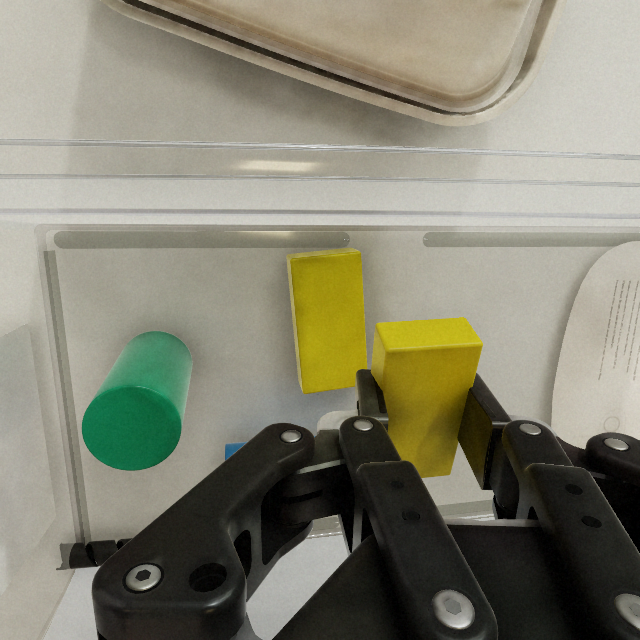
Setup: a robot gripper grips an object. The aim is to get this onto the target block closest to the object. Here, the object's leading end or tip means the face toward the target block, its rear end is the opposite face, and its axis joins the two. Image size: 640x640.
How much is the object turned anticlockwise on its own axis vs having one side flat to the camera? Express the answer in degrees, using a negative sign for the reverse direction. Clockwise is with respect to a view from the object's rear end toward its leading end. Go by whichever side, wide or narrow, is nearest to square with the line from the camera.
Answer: -23.5
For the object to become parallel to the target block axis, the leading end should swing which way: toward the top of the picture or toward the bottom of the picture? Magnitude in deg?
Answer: 18.2 degrees down
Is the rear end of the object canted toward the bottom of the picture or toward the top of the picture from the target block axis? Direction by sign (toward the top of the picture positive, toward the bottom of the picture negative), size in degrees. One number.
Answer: -18.2
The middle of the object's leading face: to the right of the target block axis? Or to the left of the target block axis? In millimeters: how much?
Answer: 18.2 mm right
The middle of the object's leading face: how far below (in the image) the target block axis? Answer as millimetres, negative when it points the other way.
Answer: 11.7
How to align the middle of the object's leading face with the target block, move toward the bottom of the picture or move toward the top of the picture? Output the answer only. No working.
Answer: Up
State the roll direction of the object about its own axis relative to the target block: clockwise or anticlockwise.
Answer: Clockwise
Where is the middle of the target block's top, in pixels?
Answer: [331, 325]
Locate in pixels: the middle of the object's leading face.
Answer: [409, 390]
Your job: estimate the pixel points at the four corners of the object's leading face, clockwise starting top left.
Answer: [374, 321], [465, 315], [437, 445], [362, 452]
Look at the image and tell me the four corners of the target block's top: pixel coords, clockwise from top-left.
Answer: [289, 258], [362, 250], [369, 385], [302, 396]
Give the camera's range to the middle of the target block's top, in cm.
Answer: 20.4 cm
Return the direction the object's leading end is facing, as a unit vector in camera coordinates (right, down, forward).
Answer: [-0.13, -0.55, 0.82]
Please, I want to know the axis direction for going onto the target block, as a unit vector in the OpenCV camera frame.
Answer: [-0.19, -0.26, 0.95]
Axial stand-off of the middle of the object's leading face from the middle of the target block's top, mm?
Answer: 44.5 mm
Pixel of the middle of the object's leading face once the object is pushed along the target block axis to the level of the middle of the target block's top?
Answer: [372, 349]
